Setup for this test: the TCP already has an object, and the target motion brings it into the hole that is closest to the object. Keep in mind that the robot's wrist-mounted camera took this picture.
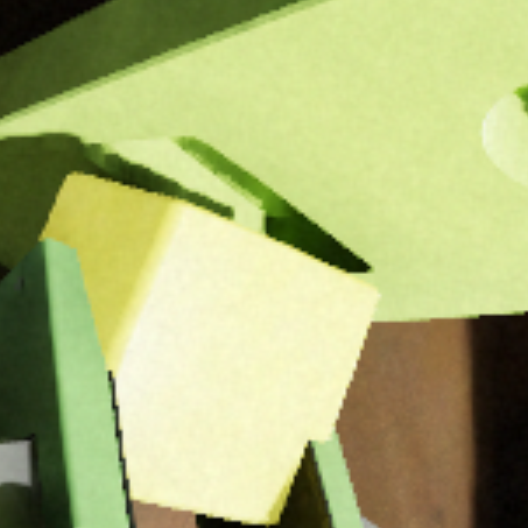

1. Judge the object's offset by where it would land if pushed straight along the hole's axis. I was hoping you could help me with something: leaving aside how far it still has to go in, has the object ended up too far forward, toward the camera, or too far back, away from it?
forward

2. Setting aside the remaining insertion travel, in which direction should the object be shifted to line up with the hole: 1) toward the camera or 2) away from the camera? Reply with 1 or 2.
2

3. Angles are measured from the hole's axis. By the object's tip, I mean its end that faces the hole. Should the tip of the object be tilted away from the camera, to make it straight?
Yes

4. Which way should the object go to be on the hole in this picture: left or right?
left

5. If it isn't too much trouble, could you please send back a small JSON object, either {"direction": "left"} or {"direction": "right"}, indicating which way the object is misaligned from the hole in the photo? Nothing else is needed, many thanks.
{"direction": "right"}
